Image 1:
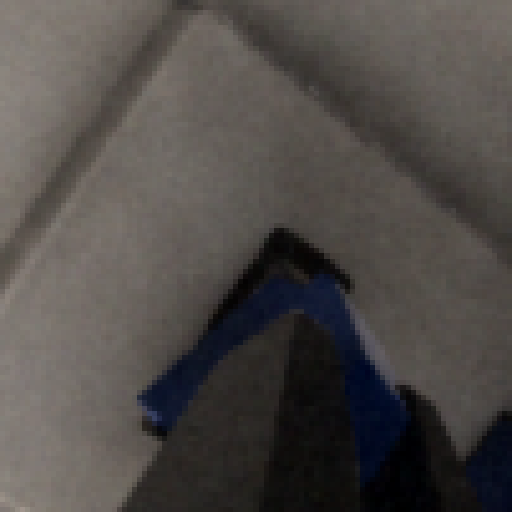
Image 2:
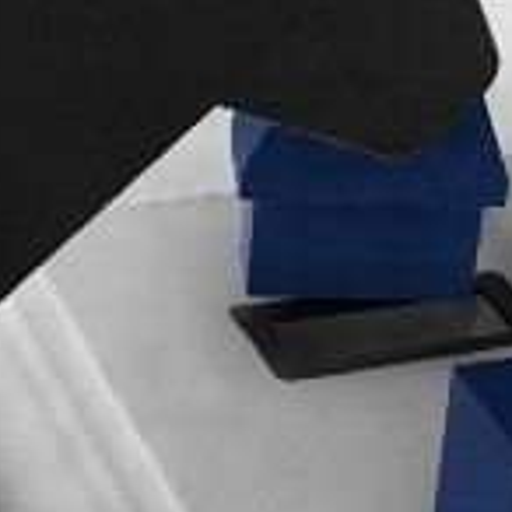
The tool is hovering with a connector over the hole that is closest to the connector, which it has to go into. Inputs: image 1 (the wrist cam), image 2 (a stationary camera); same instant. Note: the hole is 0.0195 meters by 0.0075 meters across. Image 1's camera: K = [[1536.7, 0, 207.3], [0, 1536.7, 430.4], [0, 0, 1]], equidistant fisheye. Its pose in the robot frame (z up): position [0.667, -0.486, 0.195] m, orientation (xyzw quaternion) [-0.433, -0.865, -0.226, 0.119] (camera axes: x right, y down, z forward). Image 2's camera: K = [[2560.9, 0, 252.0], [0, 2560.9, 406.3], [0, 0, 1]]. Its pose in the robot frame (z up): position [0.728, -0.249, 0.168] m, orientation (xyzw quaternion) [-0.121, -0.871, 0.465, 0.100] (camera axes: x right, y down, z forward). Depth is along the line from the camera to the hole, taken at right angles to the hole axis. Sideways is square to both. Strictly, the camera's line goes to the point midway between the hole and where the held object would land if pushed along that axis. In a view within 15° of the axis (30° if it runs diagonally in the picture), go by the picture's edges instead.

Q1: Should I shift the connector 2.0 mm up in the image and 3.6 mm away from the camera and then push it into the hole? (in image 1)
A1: No. Twist the connector 16° counterclockwise, as seen from its back end. Then make that move, and push it straight in.
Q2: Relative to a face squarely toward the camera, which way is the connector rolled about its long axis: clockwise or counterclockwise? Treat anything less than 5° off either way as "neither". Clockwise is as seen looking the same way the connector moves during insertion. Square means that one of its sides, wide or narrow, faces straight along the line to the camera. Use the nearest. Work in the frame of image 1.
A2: clockwise
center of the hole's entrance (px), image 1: [251, 352]
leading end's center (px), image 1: [224, 360]
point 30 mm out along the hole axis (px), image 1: [403, 440]
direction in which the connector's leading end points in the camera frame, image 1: [-0.40, -0.27, 0.87]
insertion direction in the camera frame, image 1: [-0.40, -0.29, 0.87]
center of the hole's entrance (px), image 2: [393, 323]
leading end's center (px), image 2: [354, 277]
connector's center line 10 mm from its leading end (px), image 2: [366, 168]
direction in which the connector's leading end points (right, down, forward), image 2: [-0.08, 0.84, 0.54]
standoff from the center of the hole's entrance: 2.7 mm
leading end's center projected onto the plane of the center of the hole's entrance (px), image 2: [351, 306]
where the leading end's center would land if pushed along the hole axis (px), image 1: [213, 354]
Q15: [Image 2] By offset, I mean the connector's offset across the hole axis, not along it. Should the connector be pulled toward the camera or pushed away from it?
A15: pulled
